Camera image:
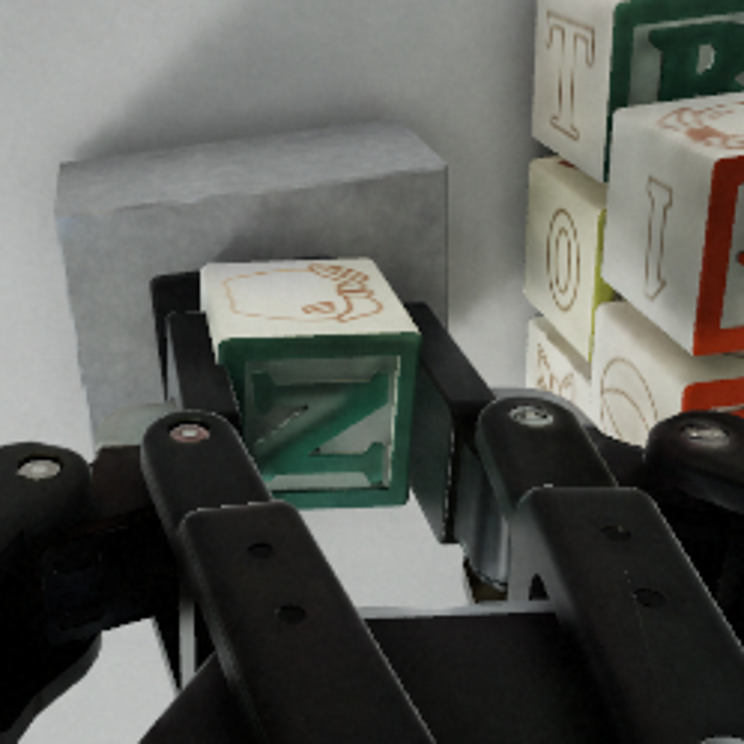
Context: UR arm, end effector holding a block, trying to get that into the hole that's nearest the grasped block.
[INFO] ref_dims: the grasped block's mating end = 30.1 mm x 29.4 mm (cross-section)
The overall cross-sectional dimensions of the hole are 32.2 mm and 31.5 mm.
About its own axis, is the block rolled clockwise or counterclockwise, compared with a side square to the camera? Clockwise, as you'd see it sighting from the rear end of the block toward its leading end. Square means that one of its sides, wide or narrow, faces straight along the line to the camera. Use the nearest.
clockwise
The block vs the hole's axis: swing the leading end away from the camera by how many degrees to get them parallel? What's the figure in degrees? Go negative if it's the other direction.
0
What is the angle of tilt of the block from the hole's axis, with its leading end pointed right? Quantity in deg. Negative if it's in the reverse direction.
0
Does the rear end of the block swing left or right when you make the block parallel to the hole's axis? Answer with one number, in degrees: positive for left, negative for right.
0
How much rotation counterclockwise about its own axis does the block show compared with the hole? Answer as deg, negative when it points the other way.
-5
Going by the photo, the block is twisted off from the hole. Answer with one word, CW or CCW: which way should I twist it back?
CCW
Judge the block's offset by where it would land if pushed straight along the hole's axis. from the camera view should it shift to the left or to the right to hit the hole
to the left
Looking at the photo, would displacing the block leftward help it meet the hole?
Yes
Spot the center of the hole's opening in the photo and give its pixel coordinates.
(248, 349)
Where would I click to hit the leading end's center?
(284, 338)
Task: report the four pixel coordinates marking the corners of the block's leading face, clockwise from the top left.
(199, 262), (374, 255), (364, 410), (200, 416)
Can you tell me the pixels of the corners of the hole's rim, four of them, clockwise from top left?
(148, 276), (334, 252), (342, 417), (169, 438)
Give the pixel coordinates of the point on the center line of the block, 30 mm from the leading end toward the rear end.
(317, 427)
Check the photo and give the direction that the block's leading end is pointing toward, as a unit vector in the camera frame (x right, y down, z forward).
[-0.03, -0.40, 0.92]
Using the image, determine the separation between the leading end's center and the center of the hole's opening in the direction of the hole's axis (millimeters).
0.3 mm
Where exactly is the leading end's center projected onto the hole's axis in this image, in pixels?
(249, 350)
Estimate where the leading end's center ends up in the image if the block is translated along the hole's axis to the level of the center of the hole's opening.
(284, 337)
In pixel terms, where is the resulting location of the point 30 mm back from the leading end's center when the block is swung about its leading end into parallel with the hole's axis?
(318, 428)
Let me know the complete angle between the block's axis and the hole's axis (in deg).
0°
